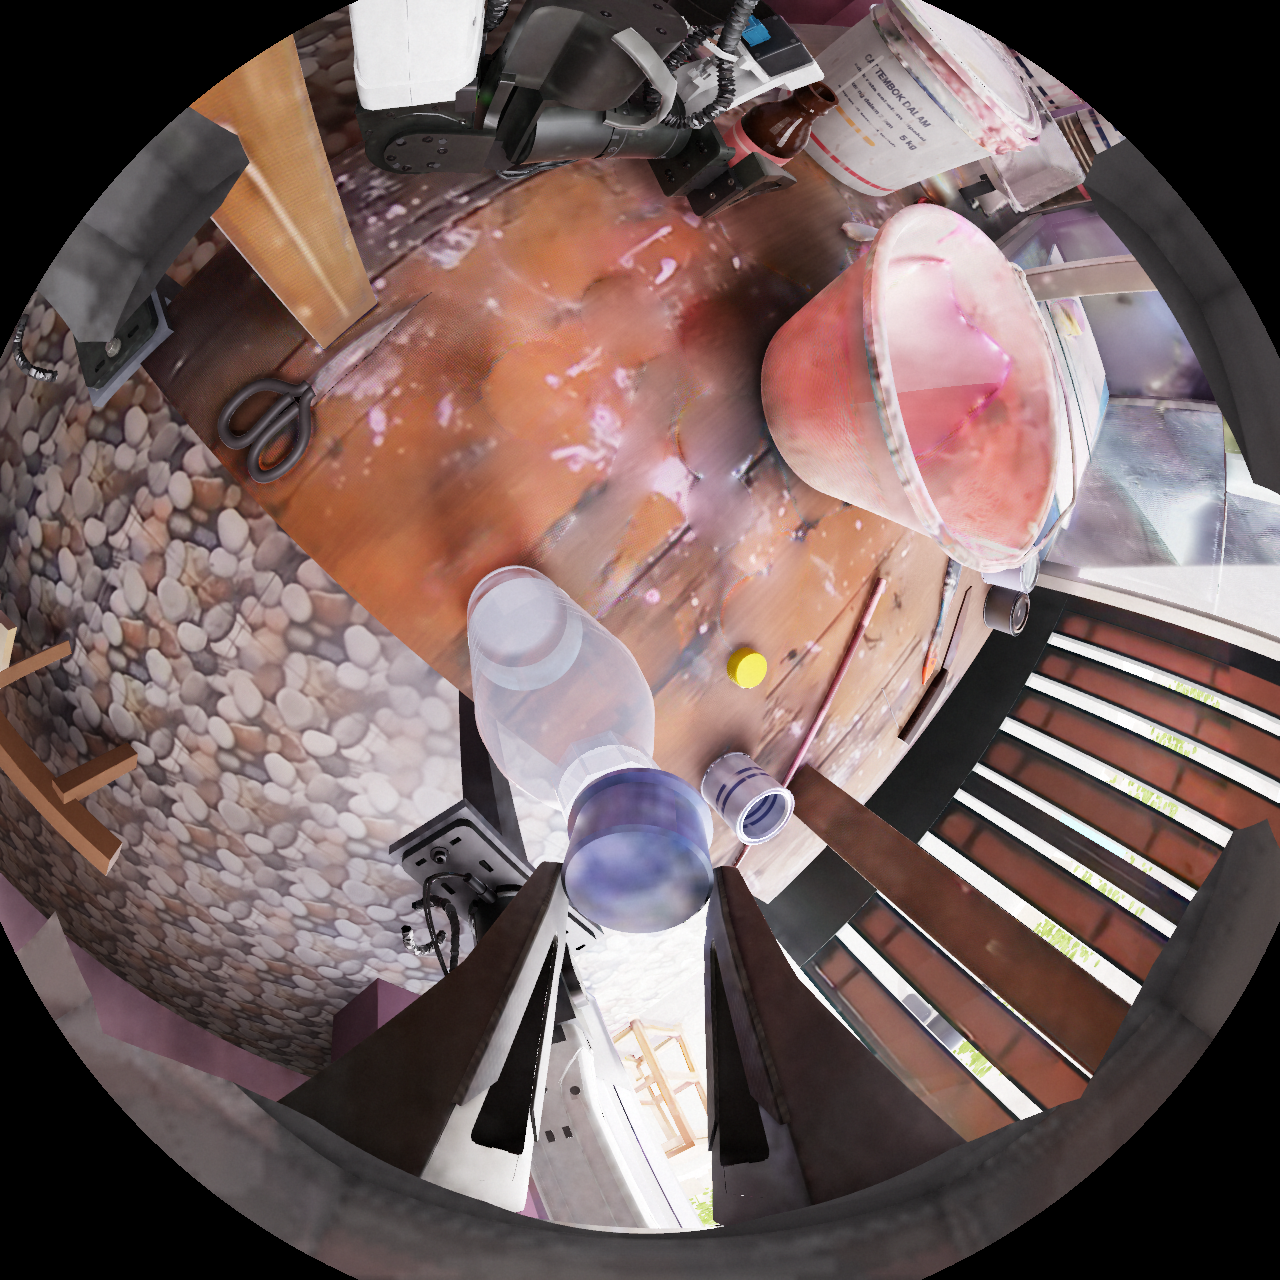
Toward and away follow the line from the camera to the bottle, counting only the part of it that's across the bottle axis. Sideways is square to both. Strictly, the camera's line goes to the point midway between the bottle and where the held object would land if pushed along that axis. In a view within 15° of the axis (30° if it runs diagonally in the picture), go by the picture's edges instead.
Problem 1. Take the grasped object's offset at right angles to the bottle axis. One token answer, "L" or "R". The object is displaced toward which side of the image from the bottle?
R
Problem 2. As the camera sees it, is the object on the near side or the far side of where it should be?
the far side
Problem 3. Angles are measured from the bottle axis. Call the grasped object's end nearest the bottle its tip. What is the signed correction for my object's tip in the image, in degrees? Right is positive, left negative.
-19°
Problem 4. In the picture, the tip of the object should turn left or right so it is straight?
left
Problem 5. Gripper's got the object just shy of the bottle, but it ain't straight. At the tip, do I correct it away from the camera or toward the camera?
Toward
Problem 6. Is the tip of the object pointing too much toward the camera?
No
